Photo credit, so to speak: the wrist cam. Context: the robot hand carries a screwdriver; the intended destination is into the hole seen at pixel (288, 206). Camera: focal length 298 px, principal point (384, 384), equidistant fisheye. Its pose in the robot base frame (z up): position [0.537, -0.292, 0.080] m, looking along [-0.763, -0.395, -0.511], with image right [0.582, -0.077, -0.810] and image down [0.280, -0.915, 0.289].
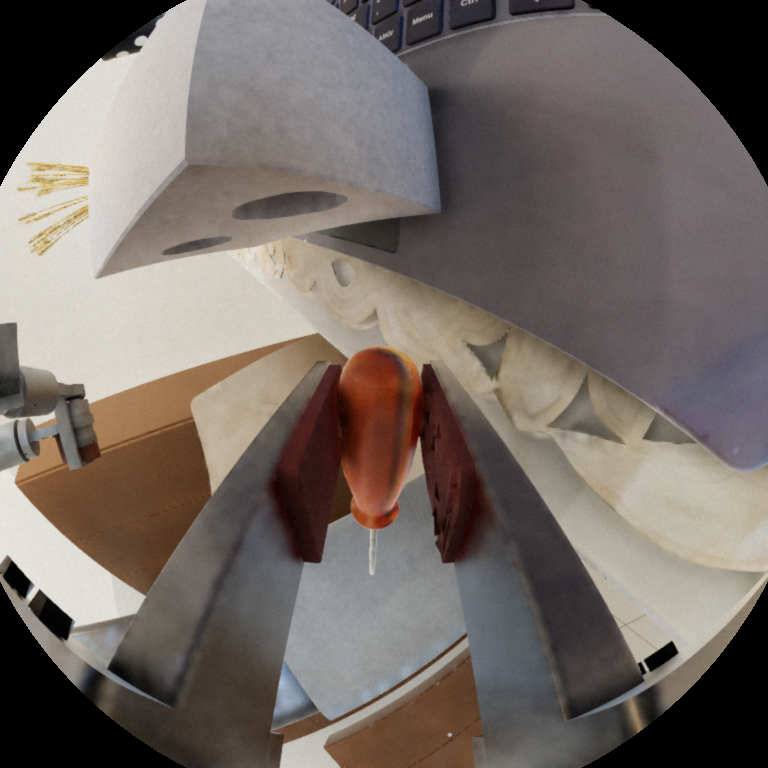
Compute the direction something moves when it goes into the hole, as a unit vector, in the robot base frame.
[0.02, 1.00, 0.00]
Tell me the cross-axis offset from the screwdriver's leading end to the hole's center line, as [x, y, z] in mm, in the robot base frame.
[-12.6, 0.2, 11.2]
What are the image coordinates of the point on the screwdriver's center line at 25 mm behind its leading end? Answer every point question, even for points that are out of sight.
(378, 439)
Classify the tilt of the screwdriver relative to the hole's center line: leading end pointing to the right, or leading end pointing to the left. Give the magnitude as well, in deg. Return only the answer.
4° right
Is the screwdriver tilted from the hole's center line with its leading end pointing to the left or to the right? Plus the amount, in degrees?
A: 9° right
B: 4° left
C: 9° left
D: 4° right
D
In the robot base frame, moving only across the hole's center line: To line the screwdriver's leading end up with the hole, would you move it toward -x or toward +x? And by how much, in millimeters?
12.6 mm -x
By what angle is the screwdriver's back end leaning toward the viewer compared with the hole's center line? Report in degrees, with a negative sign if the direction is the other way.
-14
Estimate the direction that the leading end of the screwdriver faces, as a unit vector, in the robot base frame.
[0.27, 0.96, 0.05]
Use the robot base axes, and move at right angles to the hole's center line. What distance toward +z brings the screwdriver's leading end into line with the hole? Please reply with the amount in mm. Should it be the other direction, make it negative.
11.2
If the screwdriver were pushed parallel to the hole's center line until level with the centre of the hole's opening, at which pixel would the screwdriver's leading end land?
(370, 191)
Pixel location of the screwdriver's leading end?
(382, 355)
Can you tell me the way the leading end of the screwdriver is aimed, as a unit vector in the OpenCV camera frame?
[0.05, -0.79, -0.61]
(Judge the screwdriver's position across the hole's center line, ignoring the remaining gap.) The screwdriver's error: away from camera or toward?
Toward the camera.
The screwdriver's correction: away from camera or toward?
Away from the camera.
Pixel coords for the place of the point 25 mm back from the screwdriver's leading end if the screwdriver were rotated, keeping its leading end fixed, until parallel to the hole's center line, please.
(389, 455)
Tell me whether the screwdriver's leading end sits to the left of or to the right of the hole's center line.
right
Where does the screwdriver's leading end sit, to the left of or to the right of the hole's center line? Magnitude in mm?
15.6 mm right
